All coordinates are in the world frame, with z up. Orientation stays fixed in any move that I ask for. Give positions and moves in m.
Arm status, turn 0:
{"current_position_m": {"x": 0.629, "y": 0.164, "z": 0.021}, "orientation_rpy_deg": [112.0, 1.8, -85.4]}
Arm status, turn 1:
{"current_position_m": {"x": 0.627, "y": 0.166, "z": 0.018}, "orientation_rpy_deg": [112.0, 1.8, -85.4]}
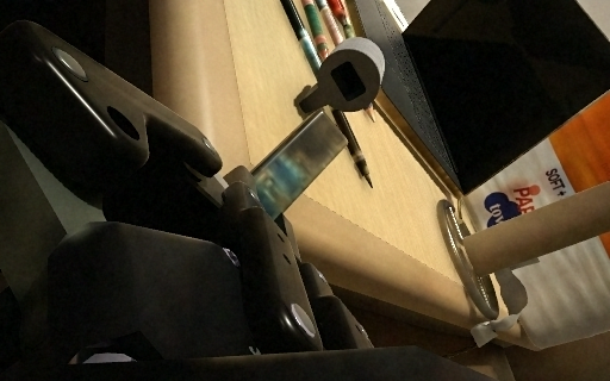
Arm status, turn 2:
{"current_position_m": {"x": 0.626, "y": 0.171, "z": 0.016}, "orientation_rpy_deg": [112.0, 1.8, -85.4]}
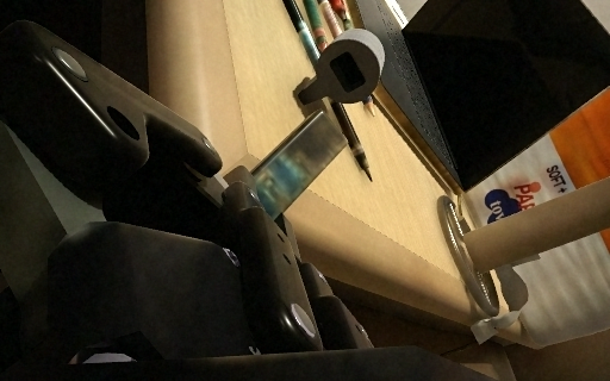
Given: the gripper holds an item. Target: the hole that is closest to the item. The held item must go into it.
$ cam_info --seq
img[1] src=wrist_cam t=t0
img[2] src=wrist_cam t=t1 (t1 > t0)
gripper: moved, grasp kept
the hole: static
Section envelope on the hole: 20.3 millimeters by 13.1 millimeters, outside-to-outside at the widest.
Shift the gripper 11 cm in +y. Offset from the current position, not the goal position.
{"x": 0.000, "y": 0.110, "z": 0.000}
